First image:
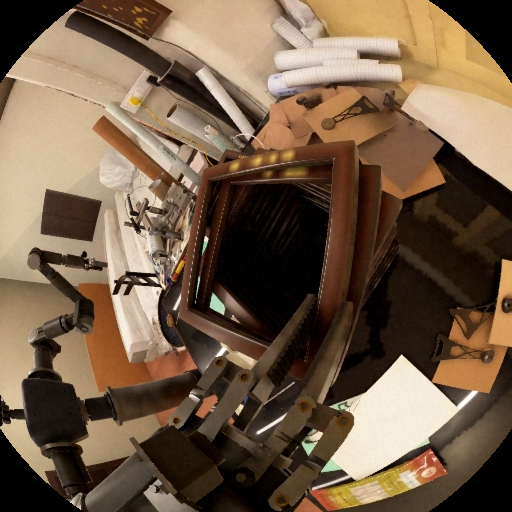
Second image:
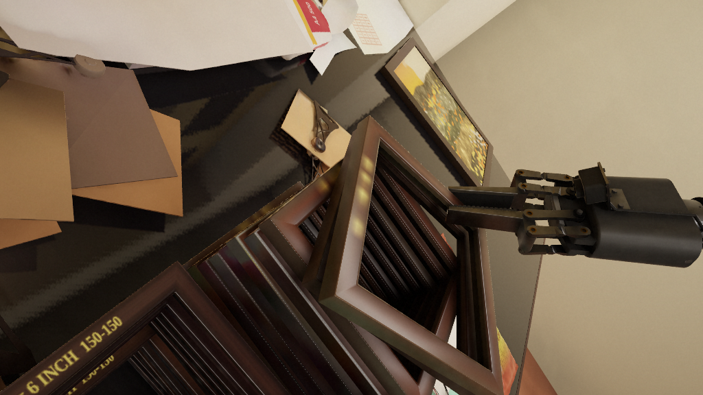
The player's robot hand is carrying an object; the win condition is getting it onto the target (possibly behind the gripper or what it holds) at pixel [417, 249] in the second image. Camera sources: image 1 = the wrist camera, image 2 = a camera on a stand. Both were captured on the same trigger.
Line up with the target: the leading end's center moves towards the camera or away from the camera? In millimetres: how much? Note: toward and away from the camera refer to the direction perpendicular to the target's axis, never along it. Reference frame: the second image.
9.9 mm away
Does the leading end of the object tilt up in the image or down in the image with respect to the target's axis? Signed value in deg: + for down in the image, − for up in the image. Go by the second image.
0
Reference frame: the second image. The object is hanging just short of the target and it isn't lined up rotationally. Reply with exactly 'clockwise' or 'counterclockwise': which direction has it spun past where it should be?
counterclockwise
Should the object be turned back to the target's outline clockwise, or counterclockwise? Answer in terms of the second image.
clockwise
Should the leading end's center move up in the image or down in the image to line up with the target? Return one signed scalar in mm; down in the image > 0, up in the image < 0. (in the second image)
-5.1
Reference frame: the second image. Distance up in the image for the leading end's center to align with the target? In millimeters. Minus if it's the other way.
5.1
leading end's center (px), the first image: (255, 250)
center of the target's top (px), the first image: (267, 256)
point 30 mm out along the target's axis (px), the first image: (245, 251)
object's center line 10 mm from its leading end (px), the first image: (248, 248)
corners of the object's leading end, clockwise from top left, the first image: (212, 173), (358, 149), (326, 379), (188, 317)
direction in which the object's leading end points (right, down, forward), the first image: [0.61, 0.11, 0.79]
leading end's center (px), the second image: (418, 254)
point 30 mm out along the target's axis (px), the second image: (445, 236)
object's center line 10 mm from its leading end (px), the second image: (428, 250)
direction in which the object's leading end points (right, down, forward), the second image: [-0.70, 0.41, 0.59]
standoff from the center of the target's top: 5.3 mm
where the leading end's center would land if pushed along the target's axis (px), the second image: (413, 256)
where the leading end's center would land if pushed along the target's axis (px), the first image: (258, 251)
